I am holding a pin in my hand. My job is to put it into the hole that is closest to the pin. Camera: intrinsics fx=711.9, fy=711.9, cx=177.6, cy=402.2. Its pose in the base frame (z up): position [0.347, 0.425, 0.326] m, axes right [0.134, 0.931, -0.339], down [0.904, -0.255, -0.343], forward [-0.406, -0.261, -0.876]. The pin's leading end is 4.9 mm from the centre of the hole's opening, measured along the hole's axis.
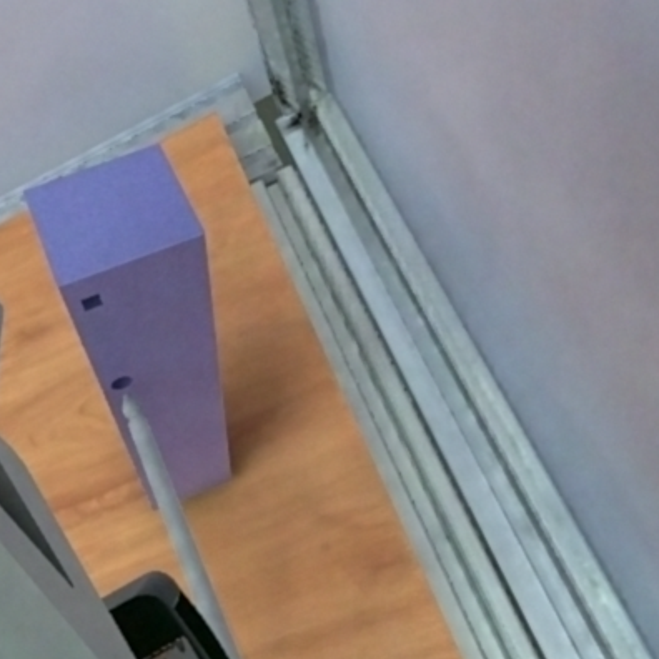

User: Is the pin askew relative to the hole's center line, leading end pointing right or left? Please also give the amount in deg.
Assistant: 0°

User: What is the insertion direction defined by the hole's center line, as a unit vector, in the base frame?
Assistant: [-0.97, -0.23, 0.00]

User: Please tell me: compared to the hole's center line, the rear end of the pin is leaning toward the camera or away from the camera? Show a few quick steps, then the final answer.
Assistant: If it were straight, the pin would be seen about 61° from end-on
It's seen about 52° from end-on
Its rear end leans 61 - 52 = 9° toward the camera, so its leading end points away from the camera
Answer: toward

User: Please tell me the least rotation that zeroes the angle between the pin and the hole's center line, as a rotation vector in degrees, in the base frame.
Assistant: [-2, 9, -2]

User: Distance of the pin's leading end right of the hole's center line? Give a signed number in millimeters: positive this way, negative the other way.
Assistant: 0.2

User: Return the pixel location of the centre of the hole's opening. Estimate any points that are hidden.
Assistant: (121, 383)

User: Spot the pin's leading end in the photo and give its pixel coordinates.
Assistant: (127, 395)

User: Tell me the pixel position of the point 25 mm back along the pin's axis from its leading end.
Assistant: (150, 455)

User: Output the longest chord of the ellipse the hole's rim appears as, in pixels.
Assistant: 23

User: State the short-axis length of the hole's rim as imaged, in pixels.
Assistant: 12

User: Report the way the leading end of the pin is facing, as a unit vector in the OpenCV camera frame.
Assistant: [-0.32, -0.74, 0.59]

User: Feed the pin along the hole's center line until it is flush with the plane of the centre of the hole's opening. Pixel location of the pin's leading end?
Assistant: (122, 383)
